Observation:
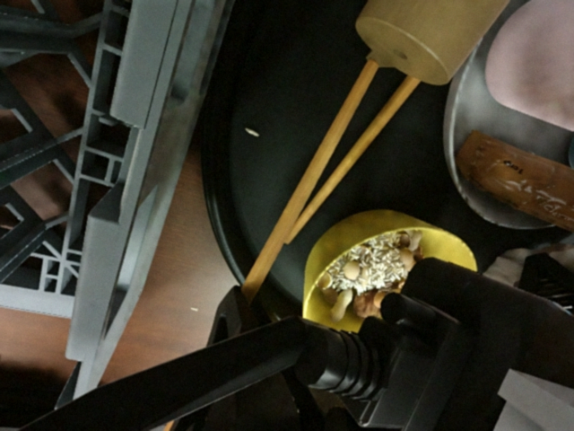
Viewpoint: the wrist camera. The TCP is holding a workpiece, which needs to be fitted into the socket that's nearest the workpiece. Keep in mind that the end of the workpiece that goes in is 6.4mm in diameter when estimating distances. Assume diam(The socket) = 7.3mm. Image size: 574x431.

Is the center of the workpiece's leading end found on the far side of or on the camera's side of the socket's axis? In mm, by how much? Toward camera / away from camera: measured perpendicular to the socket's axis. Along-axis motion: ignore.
5.3 mm to the far side

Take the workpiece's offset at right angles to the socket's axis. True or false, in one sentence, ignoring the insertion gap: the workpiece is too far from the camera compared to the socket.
True, it is too far from the camera.

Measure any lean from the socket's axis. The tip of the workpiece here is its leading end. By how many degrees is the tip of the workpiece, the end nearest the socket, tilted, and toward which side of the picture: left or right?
4.8° to the left

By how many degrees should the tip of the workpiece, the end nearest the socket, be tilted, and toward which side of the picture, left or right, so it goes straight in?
4.8° to the right

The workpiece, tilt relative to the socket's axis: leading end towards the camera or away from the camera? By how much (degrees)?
13.7° away

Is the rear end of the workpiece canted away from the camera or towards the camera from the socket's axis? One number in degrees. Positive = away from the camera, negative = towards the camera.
-13.7

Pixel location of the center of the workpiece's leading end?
(374, 62)

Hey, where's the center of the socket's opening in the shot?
(400, 54)

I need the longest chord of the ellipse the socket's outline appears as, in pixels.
17

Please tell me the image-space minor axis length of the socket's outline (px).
5

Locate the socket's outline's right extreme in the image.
(407, 59)

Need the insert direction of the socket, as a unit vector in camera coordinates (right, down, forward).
[0.52, -0.78, -0.33]

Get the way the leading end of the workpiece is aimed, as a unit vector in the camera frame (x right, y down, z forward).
[0.48, -0.87, -0.10]

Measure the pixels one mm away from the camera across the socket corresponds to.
0.7

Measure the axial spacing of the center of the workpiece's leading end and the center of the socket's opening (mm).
6.7

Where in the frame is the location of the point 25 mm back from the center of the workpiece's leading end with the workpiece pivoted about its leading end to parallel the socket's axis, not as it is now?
(341, 112)

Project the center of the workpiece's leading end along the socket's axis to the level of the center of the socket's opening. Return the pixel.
(383, 47)

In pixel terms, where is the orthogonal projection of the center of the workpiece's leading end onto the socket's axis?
(390, 69)

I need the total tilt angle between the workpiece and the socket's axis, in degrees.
14.5
